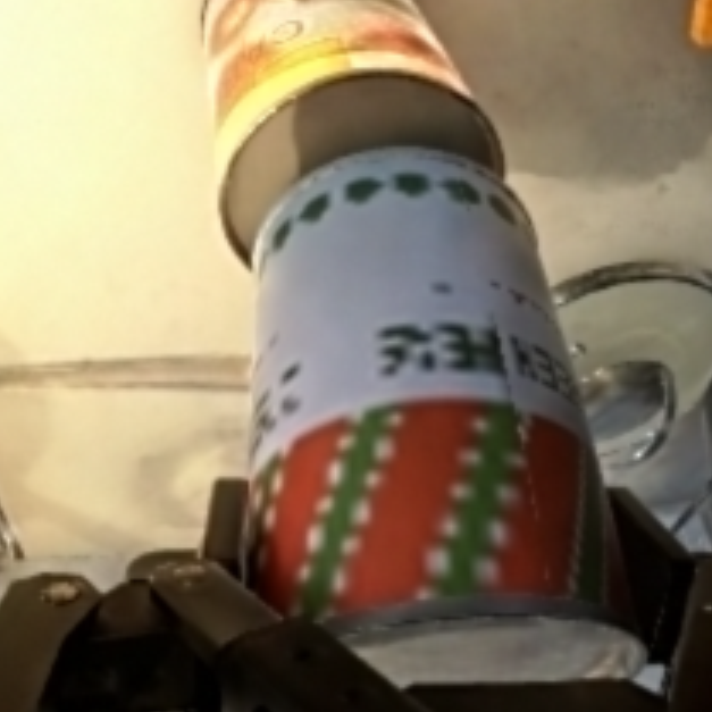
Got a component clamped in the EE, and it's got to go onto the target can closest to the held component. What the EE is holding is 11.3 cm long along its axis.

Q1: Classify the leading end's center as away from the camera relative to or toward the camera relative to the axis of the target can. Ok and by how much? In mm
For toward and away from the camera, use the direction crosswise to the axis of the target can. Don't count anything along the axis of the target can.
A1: Away, 17 mm
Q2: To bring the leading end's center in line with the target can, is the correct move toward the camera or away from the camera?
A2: Toward
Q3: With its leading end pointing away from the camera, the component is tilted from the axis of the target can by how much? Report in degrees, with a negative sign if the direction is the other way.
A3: 3
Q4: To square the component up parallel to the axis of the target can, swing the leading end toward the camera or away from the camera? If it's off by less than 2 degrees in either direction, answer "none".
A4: Toward
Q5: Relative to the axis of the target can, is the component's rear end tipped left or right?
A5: Left
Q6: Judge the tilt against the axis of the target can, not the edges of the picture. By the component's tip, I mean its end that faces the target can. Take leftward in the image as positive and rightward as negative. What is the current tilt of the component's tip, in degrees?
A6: -7°
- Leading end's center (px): (396,265)
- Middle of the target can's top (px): (366,200)
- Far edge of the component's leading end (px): (423,356)
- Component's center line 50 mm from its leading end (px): (415,417)
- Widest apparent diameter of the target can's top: 294 px
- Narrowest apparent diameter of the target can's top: 225 px
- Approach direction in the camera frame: [-0.14, -0.80, 0.58]
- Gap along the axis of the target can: 9 mm
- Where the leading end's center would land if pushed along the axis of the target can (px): (388,243)
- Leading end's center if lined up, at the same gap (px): (373,222)
